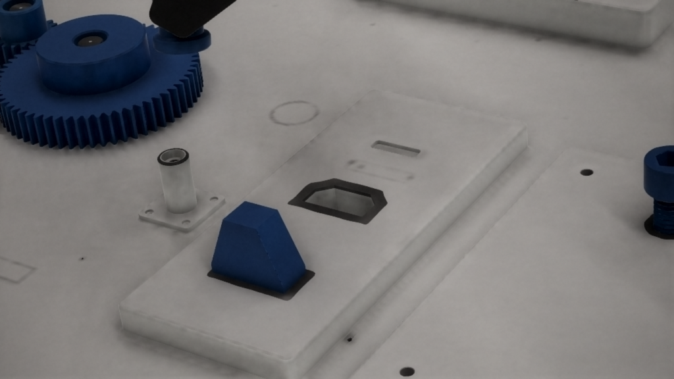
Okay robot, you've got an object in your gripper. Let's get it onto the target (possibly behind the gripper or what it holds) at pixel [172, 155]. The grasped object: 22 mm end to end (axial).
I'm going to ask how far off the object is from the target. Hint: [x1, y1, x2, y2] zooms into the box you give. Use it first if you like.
[90, 20, 280, 210]
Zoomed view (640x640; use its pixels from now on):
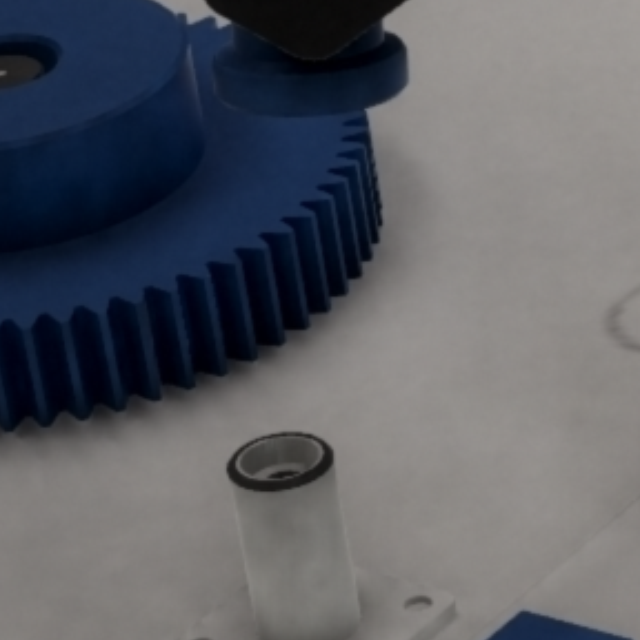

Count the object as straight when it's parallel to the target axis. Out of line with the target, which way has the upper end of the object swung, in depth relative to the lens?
Away from the lens

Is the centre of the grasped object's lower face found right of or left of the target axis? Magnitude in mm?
7.3 mm right

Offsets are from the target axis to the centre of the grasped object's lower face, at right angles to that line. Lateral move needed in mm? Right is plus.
-7.3 mm

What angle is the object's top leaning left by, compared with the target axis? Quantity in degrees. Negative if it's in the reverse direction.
-6

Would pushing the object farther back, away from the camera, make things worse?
Yes

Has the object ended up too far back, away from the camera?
Yes

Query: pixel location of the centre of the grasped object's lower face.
(312, 91)

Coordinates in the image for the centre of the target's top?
(279, 457)

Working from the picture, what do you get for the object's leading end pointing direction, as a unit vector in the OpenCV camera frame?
[0.03, 0.93, 0.36]

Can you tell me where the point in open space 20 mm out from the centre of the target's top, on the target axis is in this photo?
(238, 232)

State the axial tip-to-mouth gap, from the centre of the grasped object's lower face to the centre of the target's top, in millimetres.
29.2

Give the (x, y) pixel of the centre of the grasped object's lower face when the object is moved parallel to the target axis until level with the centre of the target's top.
(369, 423)
